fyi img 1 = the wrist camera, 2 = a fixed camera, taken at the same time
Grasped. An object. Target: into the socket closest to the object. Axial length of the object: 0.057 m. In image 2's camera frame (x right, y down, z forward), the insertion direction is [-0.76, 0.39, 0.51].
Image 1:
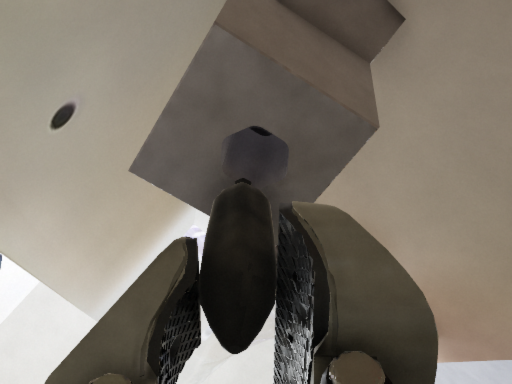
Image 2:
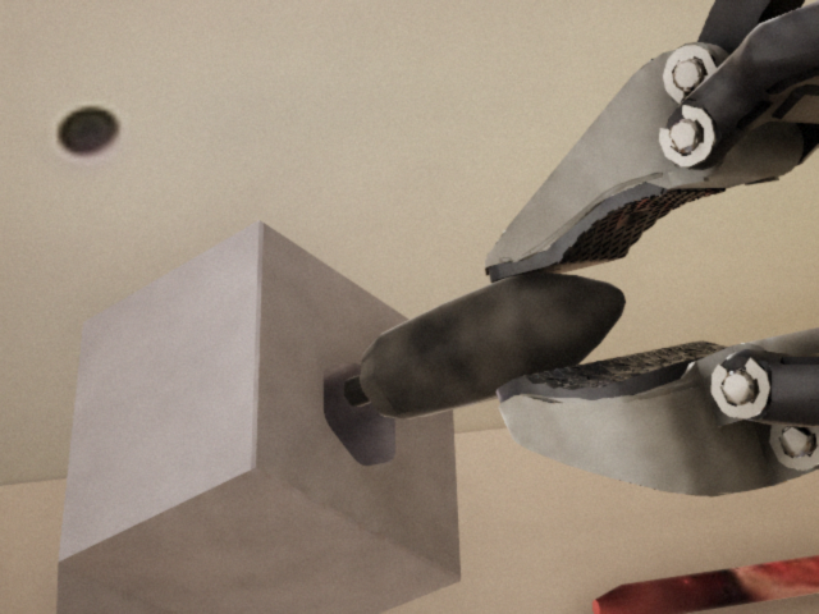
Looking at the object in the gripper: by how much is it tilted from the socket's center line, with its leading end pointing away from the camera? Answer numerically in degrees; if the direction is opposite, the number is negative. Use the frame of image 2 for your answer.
+5
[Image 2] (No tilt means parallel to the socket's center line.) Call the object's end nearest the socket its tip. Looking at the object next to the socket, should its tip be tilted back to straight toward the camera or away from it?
Its tip should be tilted back toward the camera.
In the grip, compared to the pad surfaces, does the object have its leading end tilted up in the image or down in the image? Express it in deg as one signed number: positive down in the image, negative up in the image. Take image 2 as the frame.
+1
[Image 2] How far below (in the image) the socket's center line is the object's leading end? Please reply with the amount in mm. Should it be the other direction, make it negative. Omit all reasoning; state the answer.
-3.8
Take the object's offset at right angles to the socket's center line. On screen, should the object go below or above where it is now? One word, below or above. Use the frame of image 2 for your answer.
below
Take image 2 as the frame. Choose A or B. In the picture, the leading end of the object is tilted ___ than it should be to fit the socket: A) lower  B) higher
B
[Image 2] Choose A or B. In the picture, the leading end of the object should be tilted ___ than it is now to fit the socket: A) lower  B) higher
A
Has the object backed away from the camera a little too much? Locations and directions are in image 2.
No
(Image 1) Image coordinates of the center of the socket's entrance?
(254, 158)
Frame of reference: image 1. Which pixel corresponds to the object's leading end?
(243, 185)
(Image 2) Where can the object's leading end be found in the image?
(354, 392)
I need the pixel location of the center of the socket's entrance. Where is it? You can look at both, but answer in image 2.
(360, 413)
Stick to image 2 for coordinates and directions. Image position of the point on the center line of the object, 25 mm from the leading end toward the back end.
(463, 353)
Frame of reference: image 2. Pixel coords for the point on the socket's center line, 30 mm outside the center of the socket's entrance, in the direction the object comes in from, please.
(490, 350)
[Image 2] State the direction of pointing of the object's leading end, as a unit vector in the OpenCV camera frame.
[-0.76, 0.29, 0.58]
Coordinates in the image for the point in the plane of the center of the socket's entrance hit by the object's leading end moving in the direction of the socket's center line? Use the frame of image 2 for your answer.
(334, 402)
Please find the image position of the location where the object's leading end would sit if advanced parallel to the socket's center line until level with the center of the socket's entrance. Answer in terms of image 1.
(245, 177)
